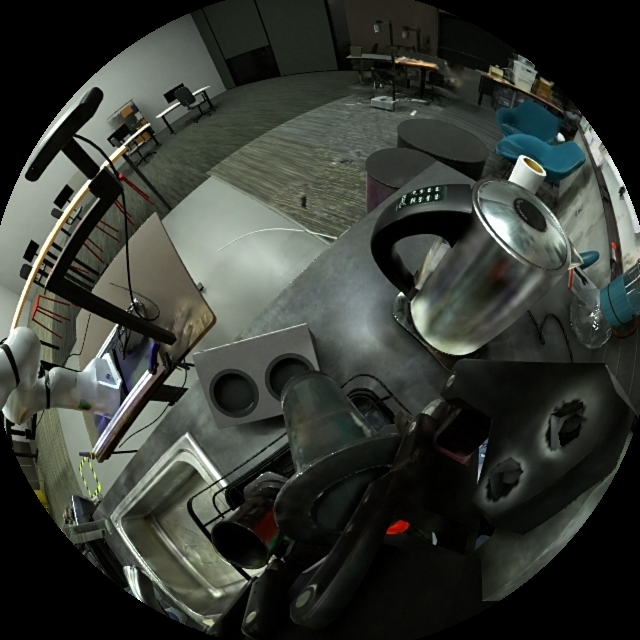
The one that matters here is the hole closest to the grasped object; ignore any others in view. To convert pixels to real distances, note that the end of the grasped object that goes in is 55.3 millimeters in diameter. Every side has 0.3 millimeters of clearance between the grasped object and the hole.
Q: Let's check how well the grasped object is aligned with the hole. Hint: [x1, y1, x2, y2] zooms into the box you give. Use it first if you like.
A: [190, 320, 440, 570]
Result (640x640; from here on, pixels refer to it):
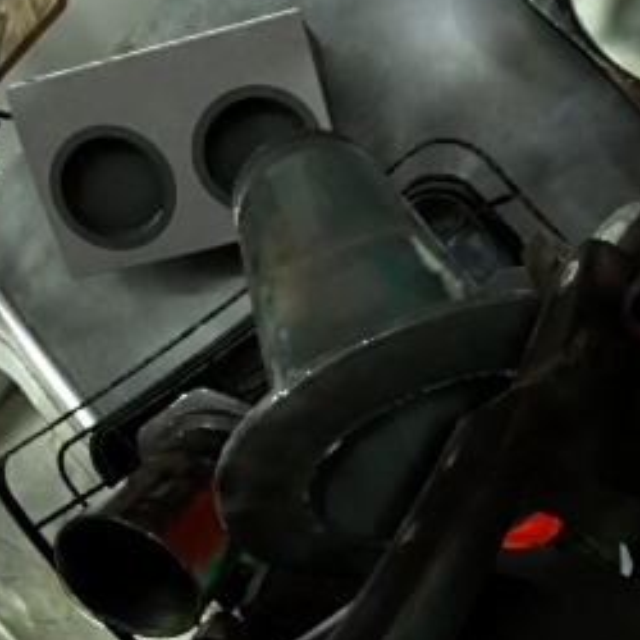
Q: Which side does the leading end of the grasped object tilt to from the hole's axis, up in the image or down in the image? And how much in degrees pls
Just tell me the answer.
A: 7° up
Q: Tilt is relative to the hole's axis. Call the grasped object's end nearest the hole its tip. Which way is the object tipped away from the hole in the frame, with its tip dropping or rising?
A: rising
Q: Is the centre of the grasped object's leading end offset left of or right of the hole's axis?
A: right
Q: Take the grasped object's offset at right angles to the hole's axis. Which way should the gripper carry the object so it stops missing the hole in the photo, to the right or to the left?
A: It should carry it to the left.
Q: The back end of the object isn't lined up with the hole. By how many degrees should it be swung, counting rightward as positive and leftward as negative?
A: -3°
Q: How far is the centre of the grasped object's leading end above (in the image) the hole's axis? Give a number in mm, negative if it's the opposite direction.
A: +5
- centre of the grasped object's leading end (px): (309, 200)
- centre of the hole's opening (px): (258, 151)
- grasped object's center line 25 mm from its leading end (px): (325, 234)
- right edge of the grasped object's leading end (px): (384, 193)
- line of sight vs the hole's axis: 15°
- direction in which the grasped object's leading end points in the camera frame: [-0.23, -0.12, 0.97]
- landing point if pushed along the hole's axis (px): (285, 141)
